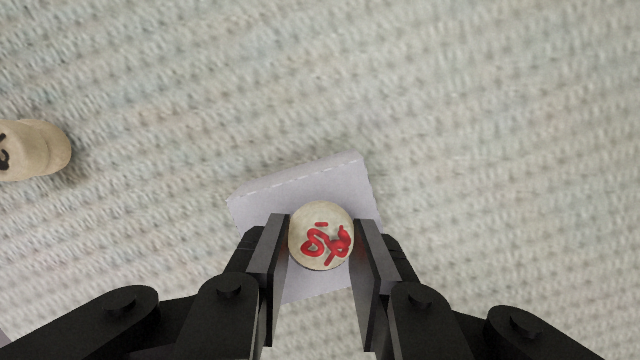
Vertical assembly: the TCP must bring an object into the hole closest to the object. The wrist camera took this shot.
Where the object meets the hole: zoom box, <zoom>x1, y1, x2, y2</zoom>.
<zoom>230, 140, 410, 320</zoom>
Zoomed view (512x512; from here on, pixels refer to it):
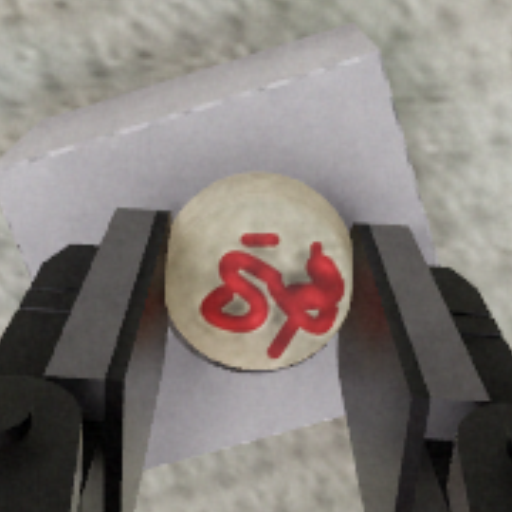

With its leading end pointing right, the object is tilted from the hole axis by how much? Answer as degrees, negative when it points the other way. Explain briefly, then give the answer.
Leading end at [257, 252]
10 mm back along its center line: [258, 285]
If it were straight, that would be at [258, 285]
The difference has a component of 0.2 px right
At about 8.1 px/mm, that's 0.2 / 8.1 = 0.0 mm
Its tail end leans asin(0.0 / 10) = 0° that way
Answer: 0

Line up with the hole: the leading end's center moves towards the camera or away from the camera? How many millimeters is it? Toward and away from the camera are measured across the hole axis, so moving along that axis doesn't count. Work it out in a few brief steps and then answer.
Leading end at [257, 252], hole at [254, 286]
Gap along the axis ≈ 1.7 mm
Pushed straight in, it lands at [257, 246]
Its miss has a component of 40.0 px towards the camera
Scale that way ≈ 6.65 px/mm
Offset = 40.0 / 6.65 = 6.0 mm
Answer: 6.0 mm away

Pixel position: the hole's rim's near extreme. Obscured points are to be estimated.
[253, 194]

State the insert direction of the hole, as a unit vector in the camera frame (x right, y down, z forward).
[0.00, -0.24, 0.97]

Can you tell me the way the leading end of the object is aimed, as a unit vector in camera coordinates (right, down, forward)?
[0.00, -0.24, 0.97]

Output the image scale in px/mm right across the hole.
7.1
